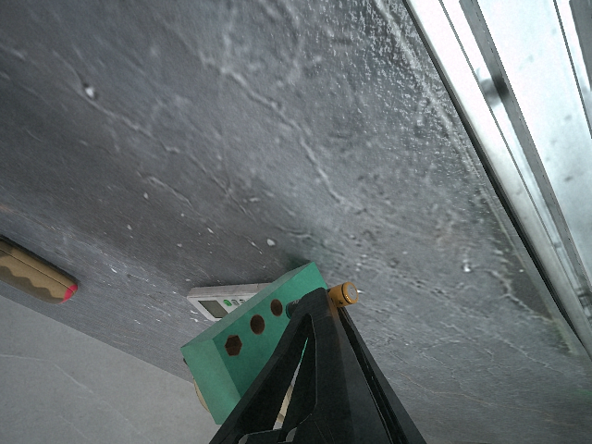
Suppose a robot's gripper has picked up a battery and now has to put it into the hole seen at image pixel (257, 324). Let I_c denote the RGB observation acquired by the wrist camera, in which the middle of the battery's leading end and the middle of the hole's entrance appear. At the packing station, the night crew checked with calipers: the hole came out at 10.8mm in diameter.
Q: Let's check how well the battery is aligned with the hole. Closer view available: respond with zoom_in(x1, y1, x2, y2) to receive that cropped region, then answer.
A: zoom_in(250, 280, 350, 380)
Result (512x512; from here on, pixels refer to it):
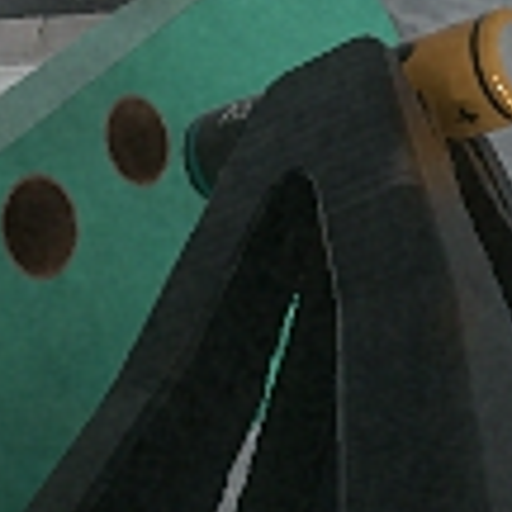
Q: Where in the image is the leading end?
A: (212, 159)
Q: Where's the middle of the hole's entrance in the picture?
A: (40, 225)
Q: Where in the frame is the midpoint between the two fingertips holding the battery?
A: (369, 114)
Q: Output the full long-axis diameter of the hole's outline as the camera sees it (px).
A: 98 px
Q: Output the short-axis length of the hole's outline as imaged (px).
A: 71 px
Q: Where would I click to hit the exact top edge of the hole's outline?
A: (30, 178)
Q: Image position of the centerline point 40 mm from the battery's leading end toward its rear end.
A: (494, 70)
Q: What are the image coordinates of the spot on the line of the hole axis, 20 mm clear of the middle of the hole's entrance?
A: (157, 191)
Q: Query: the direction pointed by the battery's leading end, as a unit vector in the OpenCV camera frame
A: [-0.67, 0.43, 0.61]
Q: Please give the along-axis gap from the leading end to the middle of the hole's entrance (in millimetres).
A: 22.8 mm
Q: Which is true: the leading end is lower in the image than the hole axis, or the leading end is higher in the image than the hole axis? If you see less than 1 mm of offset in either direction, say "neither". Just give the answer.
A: Higher
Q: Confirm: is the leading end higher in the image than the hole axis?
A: Yes
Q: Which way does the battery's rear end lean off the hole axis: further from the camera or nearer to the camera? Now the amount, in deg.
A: Nearer, 5°
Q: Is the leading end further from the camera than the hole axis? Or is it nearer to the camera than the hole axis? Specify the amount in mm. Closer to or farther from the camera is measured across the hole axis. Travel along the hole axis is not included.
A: Further, 6.9 mm
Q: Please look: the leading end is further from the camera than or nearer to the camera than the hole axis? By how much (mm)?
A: Further, 6.9 mm
